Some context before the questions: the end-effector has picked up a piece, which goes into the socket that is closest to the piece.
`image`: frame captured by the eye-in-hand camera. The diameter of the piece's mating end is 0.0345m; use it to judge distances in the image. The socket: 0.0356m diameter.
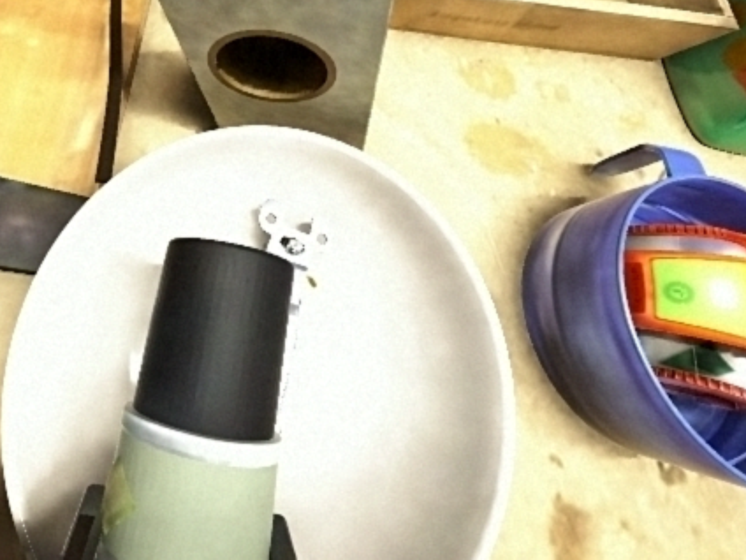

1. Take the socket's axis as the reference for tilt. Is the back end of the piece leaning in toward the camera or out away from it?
away

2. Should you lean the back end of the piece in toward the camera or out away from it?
toward

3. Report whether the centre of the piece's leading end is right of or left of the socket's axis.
Left

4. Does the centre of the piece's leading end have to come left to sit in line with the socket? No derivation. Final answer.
No
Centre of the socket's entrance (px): (270,70)
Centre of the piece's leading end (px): (231,250)
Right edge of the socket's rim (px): (327,79)
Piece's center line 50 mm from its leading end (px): (193,472)
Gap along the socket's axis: 56.5 mm
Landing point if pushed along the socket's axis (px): (263,68)
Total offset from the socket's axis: 2.3 mm
